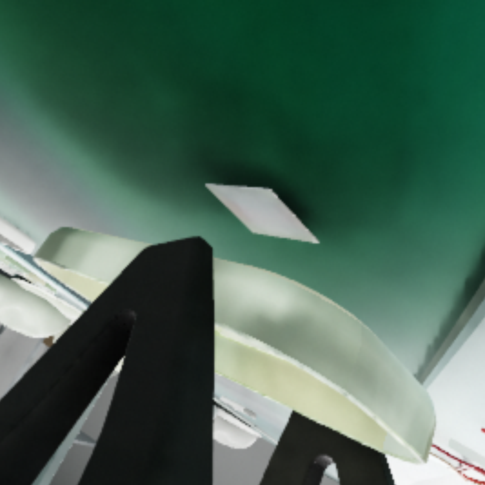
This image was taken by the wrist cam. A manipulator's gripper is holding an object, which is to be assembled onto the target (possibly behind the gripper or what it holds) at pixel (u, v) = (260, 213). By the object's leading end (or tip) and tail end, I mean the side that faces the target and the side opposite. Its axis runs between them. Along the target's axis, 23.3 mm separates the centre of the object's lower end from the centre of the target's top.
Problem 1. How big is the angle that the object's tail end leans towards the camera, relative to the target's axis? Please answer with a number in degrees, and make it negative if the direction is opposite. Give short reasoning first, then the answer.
If it were straight, the object would be seen about 80° from end-on
It's seen about 79° from end-on
Its tail end leans 80 - 79 = 1° towards the camera, so its leading end points away from the camera
Answer: 1

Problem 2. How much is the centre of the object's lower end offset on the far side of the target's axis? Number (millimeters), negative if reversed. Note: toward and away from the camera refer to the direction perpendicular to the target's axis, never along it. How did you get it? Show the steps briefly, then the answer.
Leading end at (212, 299), target at (260, 213)
Gap along the axis ≈ 23.3 mm
Pushed straight on, it lands at (255, 215)
Its miss has a component of 4.0 px away from the camera
Scale that way ≈ 1.44 px/mm
Offset = 4.0 / 1.44 = 2.8 mm
Answer: 2.8

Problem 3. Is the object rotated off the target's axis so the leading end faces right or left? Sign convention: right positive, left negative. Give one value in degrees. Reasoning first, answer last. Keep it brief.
Leading end at (212, 299)
10 mm back along its center line: (191, 340)
If it were straight, that would be at (191, 340)
The difference has a component of 0.5 px left
At about 4.5 px/mm, that's 0.5 / 4.5 = 0.1 mm
Its tail end leans asin(0.1 / 10) = 1° that way, so its leading end points right
Answer: 1

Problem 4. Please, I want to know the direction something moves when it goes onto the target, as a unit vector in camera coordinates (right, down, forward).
[0.44, -0.76, 0.48]

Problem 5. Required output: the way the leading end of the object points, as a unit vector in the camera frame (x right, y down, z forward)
[0.45, -0.75, 0.48]

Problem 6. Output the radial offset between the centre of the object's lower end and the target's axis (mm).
2.9 mm
